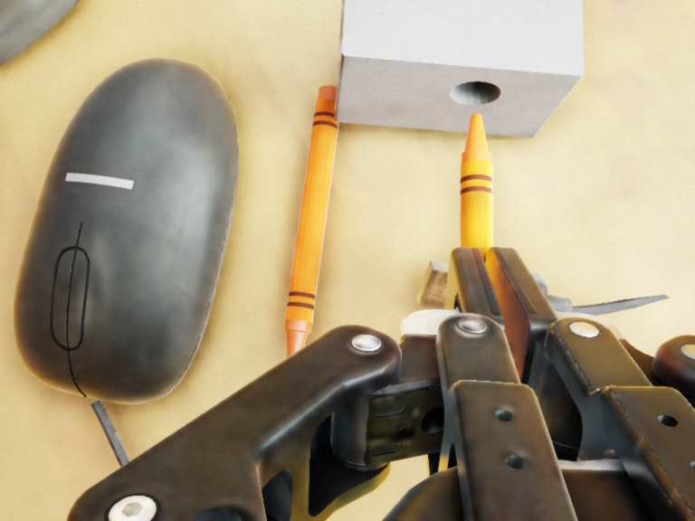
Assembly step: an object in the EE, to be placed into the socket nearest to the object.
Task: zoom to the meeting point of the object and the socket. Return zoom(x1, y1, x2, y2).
zoom(390, 40, 590, 240)
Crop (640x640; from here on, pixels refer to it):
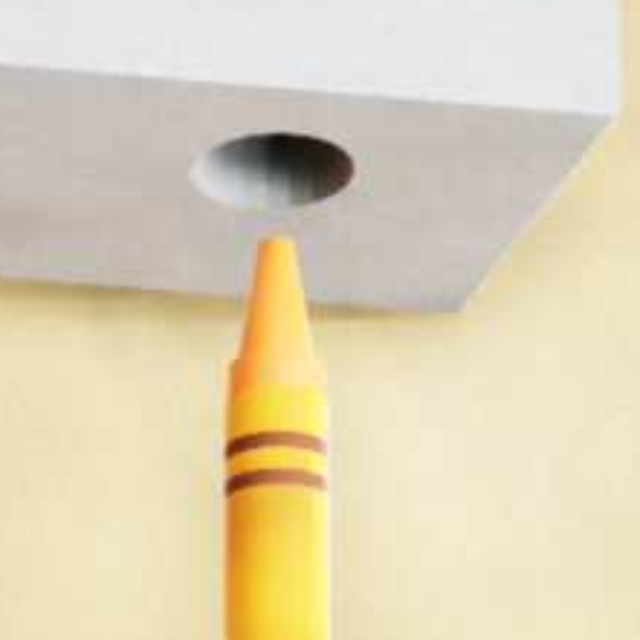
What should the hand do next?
It's lined up and straight, so slide it straight in.
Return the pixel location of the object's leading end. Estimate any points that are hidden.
[275, 239]
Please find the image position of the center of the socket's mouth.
[272, 172]
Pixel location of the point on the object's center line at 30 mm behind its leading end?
[276, 600]
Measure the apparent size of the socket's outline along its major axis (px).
163 px
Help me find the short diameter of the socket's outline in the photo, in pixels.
76 px
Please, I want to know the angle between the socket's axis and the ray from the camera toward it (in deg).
63 degrees
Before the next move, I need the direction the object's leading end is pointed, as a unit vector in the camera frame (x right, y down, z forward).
[0.04, -0.97, 0.23]
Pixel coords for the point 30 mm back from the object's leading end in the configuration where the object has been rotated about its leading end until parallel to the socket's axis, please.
[271, 599]
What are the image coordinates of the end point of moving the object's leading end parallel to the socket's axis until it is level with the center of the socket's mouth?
[276, 181]
